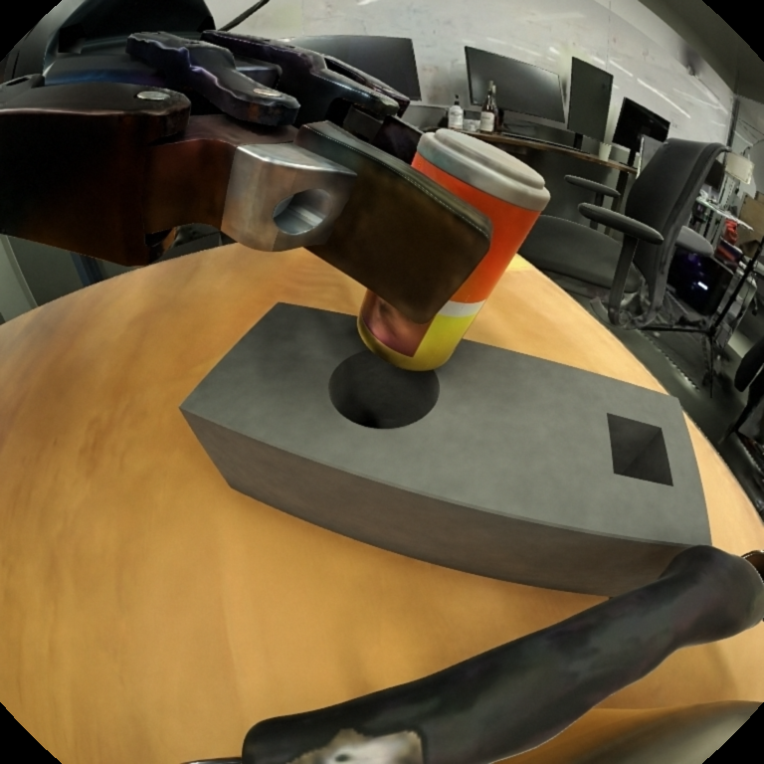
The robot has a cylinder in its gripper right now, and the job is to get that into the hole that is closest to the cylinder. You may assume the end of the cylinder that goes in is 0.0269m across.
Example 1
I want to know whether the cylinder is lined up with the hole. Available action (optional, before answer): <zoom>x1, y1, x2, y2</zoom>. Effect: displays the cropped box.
<zoom>180, 40, 630, 490</zoom>
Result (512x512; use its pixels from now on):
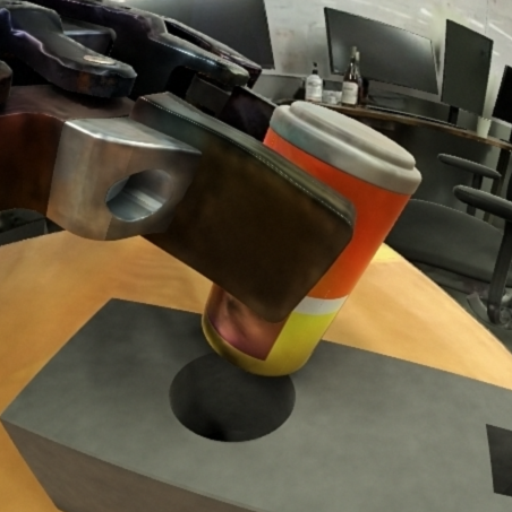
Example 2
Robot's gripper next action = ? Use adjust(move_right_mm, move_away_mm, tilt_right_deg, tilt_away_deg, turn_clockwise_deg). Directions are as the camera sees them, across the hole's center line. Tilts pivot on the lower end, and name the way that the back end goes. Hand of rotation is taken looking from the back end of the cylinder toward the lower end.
adjust(-4.8, -13.9, -17, 6, 0)
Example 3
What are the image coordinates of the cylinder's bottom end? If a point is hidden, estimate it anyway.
x=256, y=333
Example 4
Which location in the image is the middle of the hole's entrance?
x=232, y=391
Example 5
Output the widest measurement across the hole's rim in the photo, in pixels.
127
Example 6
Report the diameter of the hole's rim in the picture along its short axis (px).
91
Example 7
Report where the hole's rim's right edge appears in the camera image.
x=296, y=393
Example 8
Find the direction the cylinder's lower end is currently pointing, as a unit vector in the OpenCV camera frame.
[-0.29, 0.59, 0.76]
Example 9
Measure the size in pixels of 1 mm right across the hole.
4.6
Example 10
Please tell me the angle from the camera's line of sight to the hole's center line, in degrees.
44.8
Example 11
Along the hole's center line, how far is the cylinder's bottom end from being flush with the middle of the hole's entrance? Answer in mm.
5.5 mm
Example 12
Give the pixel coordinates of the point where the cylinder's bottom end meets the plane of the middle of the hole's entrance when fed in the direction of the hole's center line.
x=255, y=351
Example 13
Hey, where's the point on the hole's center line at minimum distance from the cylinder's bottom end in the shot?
x=232, y=372
